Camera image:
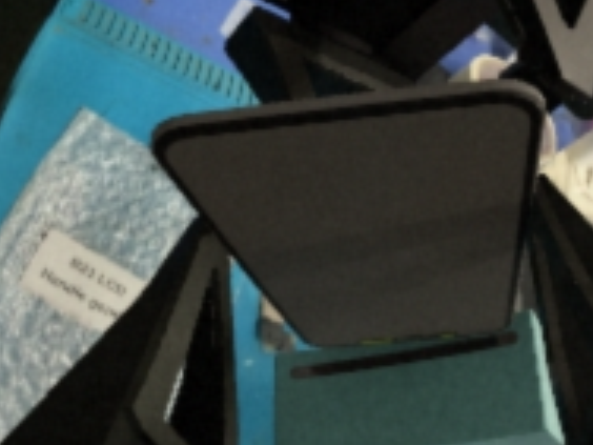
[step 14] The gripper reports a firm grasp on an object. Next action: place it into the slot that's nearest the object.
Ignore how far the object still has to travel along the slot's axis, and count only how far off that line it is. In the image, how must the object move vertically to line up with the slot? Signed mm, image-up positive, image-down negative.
-4 mm

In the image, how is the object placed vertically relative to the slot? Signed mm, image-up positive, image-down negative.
+4 mm

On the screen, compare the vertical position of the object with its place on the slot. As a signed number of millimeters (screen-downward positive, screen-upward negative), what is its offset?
-4 mm

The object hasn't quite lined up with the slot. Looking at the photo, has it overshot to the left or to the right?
It has overshot to the right.

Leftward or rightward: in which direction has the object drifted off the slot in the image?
Rightward

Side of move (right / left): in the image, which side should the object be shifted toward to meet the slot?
Left

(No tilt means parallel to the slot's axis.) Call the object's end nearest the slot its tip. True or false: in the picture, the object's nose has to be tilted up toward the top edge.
False

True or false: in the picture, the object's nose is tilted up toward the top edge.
True

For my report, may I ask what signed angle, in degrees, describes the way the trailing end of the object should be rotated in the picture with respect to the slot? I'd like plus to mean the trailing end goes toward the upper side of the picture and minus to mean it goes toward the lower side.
+3°

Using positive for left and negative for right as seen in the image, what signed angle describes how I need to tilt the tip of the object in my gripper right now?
-15°

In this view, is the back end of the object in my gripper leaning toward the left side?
No
